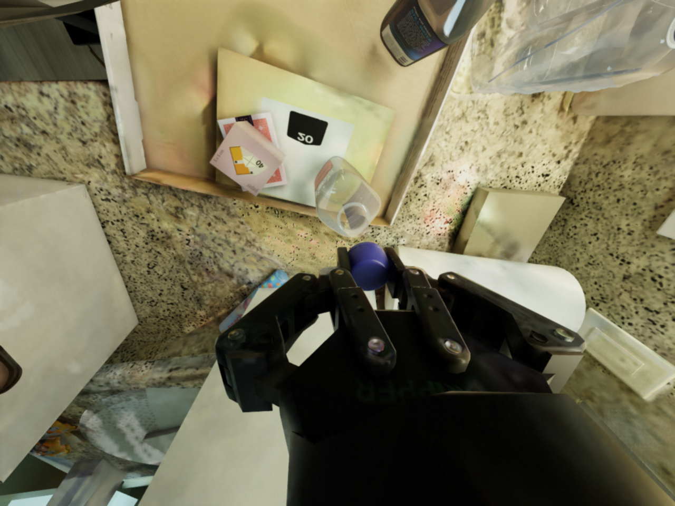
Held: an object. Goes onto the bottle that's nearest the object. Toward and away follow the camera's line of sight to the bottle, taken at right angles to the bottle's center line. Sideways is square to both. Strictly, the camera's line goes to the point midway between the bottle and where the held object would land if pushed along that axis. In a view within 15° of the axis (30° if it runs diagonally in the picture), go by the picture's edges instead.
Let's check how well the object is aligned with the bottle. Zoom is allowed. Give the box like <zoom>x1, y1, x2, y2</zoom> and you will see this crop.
<zoom>300, 200, 400, 300</zoom>
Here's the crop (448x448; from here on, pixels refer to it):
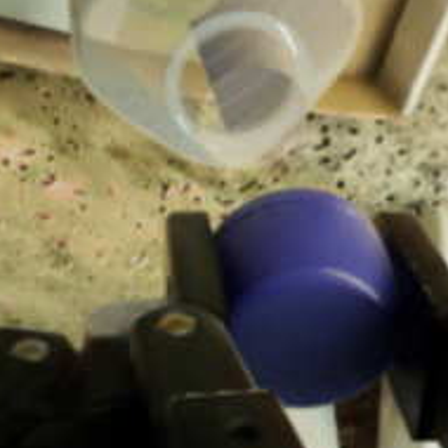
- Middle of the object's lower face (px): [290, 257]
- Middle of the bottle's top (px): [253, 119]
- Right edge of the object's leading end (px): [376, 230]
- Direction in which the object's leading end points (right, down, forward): [-0.02, -0.60, 0.80]
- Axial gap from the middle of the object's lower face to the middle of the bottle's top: 47.5 mm
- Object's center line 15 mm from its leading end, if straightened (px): [311, 310]
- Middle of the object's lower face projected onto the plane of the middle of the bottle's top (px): [243, 134]
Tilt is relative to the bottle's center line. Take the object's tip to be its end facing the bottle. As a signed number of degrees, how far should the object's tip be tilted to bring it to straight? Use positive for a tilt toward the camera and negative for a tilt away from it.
-3°
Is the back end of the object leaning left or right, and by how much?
Left, 6°
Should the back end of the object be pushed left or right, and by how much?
Right, 6°
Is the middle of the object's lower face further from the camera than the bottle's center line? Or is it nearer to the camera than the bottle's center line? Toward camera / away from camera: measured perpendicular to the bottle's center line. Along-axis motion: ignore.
Further
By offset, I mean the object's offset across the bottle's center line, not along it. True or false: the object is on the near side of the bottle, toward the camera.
False
